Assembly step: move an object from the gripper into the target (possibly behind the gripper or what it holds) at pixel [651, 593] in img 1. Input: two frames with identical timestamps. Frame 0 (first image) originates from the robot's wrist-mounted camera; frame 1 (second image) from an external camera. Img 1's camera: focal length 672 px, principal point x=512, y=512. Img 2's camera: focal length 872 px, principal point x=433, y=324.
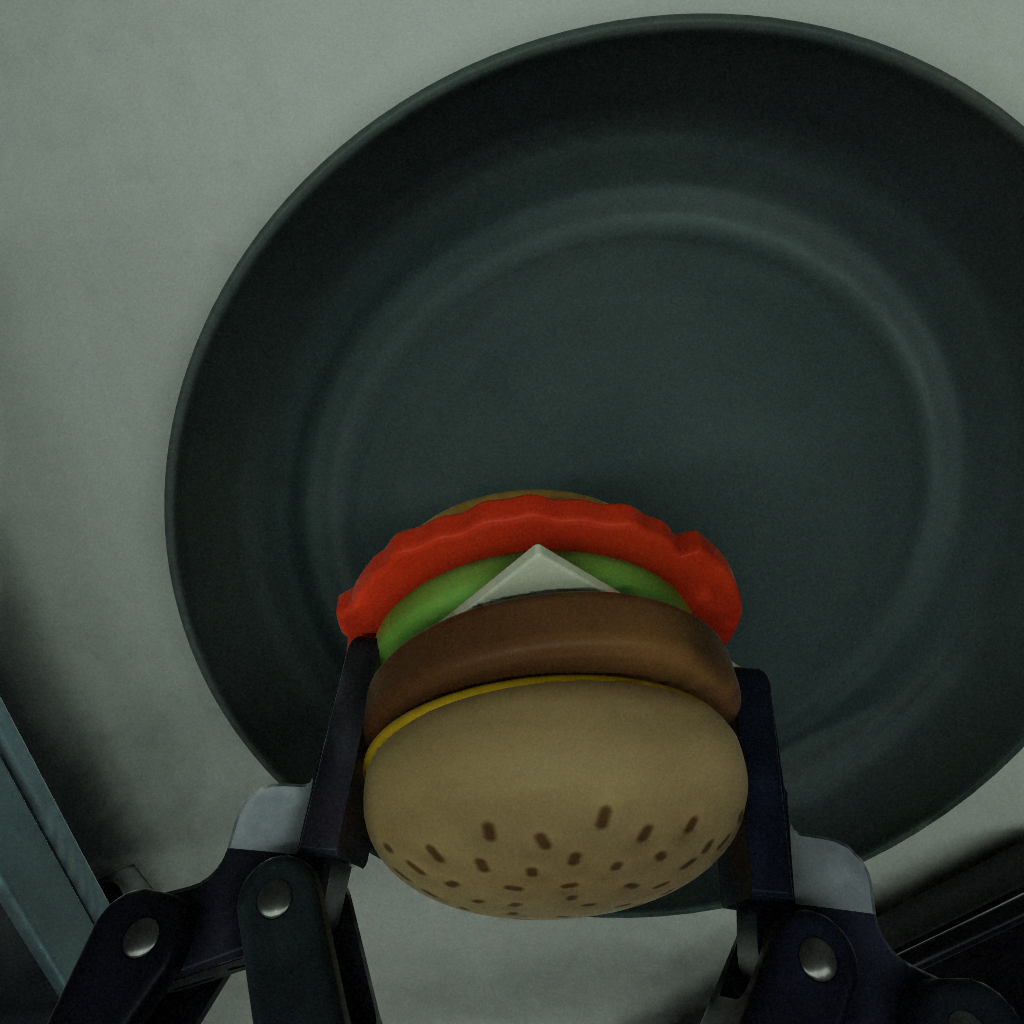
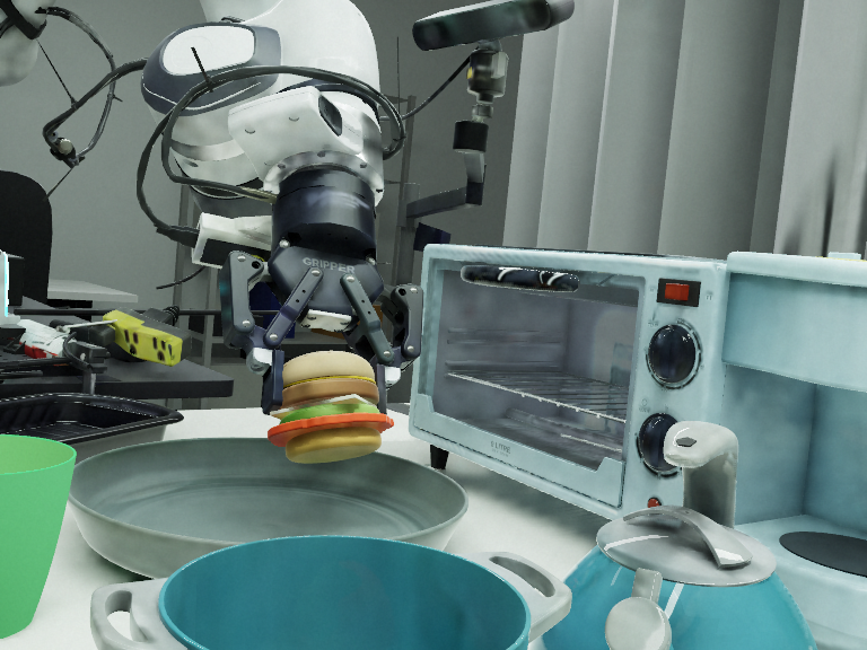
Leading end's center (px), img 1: x=525, y=577
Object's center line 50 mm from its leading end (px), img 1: x=543, y=807
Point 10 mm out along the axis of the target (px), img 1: x=659, y=613
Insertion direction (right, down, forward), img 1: [0.00, -0.39, 0.92]
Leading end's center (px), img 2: x=334, y=455
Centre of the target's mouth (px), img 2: x=273, y=480
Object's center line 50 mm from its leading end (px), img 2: x=326, y=379
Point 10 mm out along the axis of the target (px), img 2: x=275, y=464
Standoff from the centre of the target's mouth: 19.8 mm
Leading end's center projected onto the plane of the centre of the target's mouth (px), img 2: x=331, y=485
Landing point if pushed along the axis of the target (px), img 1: x=524, y=539
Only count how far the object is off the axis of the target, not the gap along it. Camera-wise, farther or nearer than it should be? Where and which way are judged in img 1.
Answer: Nearer
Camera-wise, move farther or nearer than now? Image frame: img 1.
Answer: Farther
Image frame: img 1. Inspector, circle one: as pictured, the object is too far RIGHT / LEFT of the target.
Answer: Left
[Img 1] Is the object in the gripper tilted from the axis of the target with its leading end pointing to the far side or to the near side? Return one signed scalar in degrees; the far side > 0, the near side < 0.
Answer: -24.7
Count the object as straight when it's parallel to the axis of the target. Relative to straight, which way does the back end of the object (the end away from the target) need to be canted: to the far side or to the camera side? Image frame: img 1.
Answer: Camera side
